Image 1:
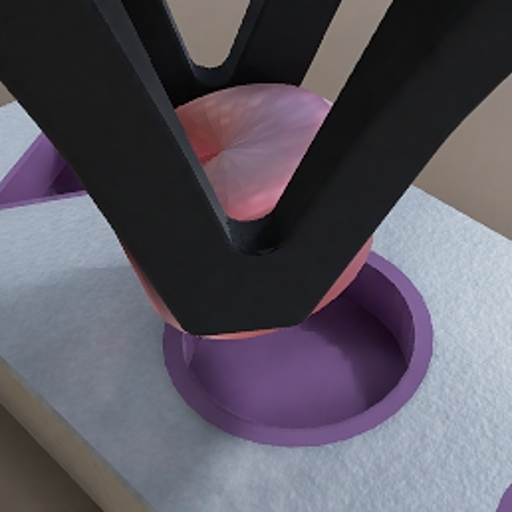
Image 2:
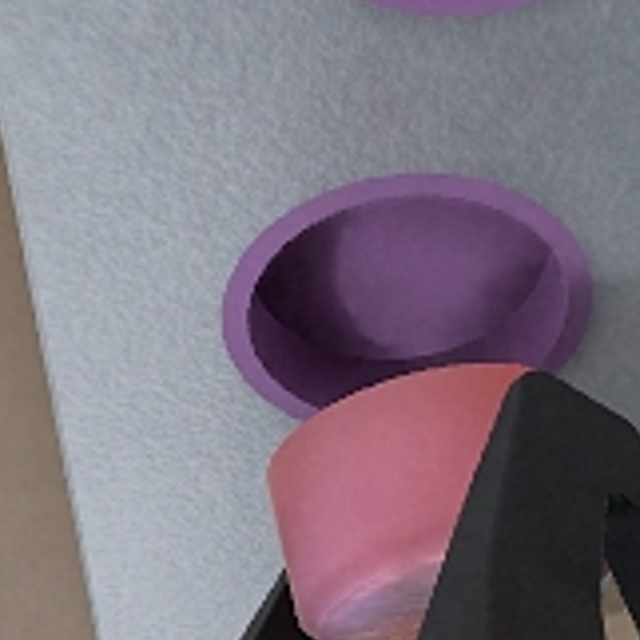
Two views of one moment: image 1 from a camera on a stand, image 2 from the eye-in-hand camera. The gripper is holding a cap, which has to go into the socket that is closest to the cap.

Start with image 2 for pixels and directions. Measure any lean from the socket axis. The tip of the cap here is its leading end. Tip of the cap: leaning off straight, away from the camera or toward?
Toward

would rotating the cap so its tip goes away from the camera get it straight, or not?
yes

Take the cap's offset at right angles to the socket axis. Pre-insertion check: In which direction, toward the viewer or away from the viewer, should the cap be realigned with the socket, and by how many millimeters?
Toward the viewer, 7 mm

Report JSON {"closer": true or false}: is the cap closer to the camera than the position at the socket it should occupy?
{"closer": false}

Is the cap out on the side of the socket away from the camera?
Yes

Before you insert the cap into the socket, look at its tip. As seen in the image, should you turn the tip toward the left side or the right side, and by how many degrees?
The right side, 7.5 degrees

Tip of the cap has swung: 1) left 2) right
1
